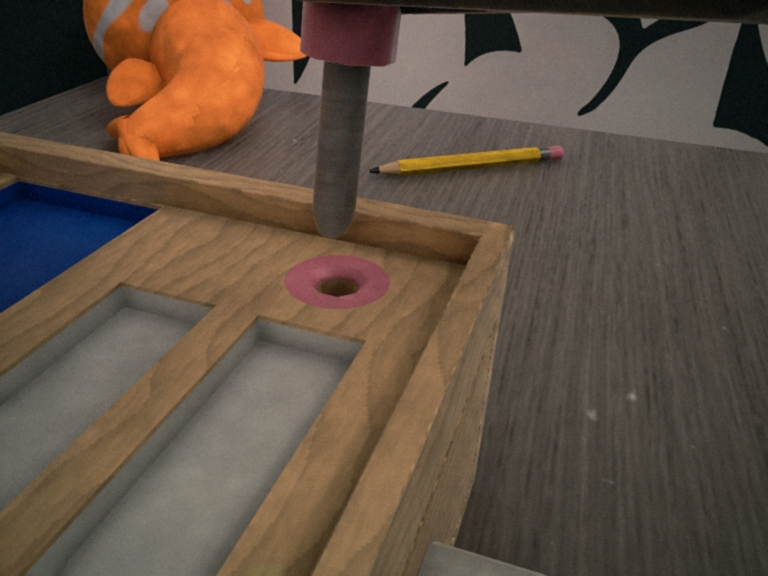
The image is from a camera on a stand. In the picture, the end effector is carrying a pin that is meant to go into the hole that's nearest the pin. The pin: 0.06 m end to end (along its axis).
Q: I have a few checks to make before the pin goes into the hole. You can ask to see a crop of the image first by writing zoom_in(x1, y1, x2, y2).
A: zoom_in(160, 30, 520, 390)
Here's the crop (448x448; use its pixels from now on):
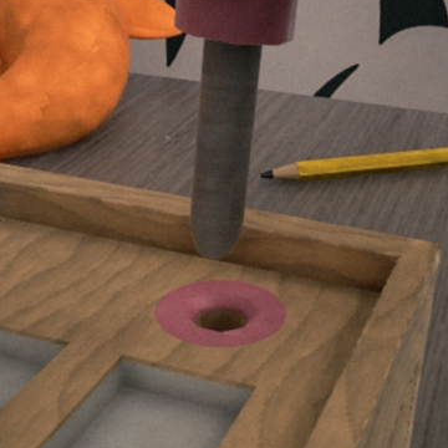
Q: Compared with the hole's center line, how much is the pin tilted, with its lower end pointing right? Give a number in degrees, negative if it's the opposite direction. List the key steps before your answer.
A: Lower end at (213, 252)
30 mm back along its center line: (232, 49)
If it were straight, that would be at (215, 52)
The difference has a component of 17.3 px right
At about 7.39 px/mm, that's 17.3 / 7.39 = 2.3 mm
Its back end leans asin(2.3 / 30) = 4° that way, so its lower end points left
Answer: -4
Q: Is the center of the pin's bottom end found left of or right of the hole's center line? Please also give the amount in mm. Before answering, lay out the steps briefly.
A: Lower end at (213, 252), hole at (220, 311)
Gap along the axis ≈ 14.7 mm
Pushed straight in, it lands at (213, 334)
Its miss has a component of 7.6 px left
Scale that way ≈ 6.1 px/mm
Offset = 7.6 / 6.1 = 1.2 mm
Answer: 1.2 mm left
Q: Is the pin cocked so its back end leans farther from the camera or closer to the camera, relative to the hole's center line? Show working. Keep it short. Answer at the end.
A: If it were straight, the pin would be seen about 63° from end-on
It's seen about 68° from end-on
Its back end leans 68 - 63 = 5° farther from the camera, so its lower end points closer to the camera
Answer: farther
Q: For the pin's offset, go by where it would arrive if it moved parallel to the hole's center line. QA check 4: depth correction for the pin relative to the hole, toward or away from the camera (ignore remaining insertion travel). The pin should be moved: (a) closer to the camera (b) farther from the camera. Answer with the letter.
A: b
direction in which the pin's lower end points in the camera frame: [-0.12, 0.89, 0.43]
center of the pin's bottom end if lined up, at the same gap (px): (221, 232)
